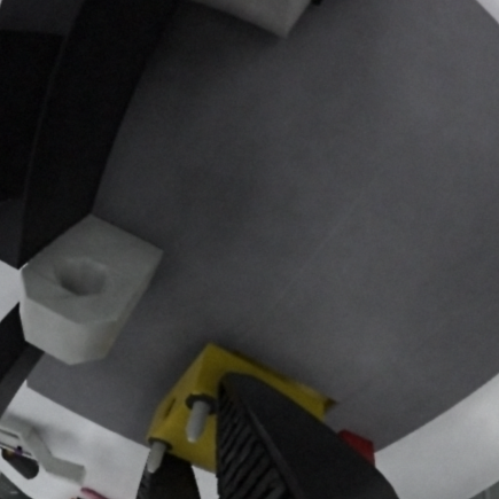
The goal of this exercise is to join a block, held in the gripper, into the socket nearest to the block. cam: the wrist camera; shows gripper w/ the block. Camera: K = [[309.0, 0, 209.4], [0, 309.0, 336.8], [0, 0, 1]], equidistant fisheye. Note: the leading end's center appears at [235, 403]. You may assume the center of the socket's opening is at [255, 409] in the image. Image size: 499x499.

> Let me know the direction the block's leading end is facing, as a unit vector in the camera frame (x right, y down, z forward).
[0.21, -0.67, 0.71]
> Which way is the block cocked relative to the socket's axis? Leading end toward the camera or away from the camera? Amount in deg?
toward, 1.3°
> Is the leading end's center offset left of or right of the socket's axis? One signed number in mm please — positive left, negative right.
8.1
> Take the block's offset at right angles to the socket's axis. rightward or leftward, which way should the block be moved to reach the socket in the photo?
rightward
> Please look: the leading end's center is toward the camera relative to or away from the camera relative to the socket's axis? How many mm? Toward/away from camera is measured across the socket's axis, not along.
toward, 9.6 mm
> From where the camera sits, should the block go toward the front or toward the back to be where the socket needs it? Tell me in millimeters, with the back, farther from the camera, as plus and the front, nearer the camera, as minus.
+9.6 mm
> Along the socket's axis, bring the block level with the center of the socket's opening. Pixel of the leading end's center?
[237, 392]
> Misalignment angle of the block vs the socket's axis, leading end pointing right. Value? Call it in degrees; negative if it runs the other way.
1.5
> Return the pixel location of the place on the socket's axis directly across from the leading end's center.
[254, 420]
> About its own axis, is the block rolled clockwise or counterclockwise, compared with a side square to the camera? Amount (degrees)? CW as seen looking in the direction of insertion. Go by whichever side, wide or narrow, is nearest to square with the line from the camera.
clockwise, 24.7°
